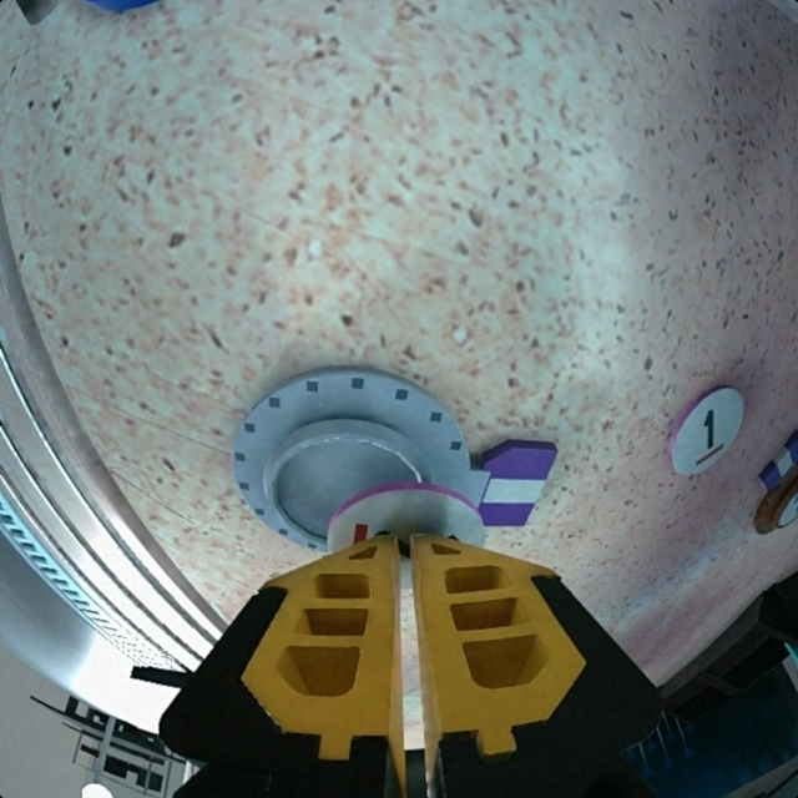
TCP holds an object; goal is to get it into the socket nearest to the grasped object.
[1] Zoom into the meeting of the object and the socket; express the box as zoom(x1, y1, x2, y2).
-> zoom(190, 380, 580, 770)
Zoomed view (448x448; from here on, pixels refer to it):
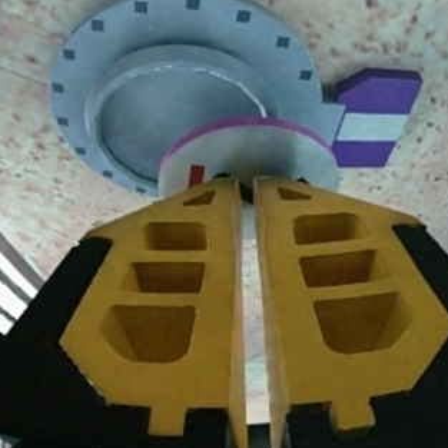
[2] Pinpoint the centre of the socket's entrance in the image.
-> [181, 138]
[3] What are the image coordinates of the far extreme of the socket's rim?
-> [186, 192]
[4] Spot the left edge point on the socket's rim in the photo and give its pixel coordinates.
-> [97, 136]
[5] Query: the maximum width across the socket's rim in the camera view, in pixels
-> 171 px
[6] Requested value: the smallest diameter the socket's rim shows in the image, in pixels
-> 122 px
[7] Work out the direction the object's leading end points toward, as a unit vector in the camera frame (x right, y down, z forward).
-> [-0.04, -0.49, 0.87]
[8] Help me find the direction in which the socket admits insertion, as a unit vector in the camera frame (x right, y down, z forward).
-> [-0.05, -0.49, 0.87]
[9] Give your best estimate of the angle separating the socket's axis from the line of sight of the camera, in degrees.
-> 45 degrees
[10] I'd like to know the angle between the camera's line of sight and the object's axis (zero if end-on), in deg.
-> 50 degrees
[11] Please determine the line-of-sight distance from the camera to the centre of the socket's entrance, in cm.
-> 11.0 cm
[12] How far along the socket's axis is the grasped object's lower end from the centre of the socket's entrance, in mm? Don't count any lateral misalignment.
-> 13.1 mm
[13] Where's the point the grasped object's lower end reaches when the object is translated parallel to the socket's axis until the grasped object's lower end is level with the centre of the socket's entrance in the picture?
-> [245, 140]
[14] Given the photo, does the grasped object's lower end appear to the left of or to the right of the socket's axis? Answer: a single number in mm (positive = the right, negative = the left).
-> +15.5
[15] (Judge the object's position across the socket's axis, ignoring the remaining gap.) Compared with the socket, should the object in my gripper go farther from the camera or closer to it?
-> It should go closer to the camera.
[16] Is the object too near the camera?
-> No
